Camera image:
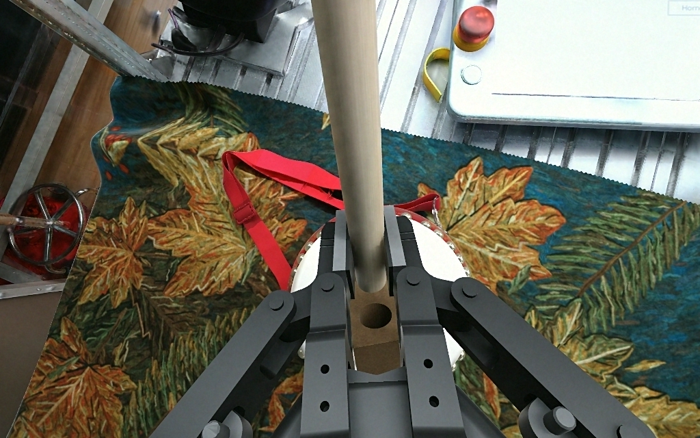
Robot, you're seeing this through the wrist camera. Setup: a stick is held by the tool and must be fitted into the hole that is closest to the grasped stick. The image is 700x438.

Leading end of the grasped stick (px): [371, 281]
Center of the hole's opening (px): [375, 315]
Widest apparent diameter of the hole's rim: 33 px
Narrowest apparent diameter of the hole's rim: 25 px
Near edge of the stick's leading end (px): [372, 294]
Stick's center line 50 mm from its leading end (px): [363, 206]
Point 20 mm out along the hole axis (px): [371, 287]
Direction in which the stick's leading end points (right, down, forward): [0.11, 0.75, 0.65]
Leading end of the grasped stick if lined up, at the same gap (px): [370, 280]
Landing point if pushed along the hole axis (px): [375, 316]
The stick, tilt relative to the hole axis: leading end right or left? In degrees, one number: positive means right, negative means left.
-0.8
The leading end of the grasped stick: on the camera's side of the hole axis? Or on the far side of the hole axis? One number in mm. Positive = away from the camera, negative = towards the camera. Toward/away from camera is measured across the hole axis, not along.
-1
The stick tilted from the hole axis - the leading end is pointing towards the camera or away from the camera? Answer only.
Away
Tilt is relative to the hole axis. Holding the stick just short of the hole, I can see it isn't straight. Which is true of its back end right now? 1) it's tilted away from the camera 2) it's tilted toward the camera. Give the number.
2
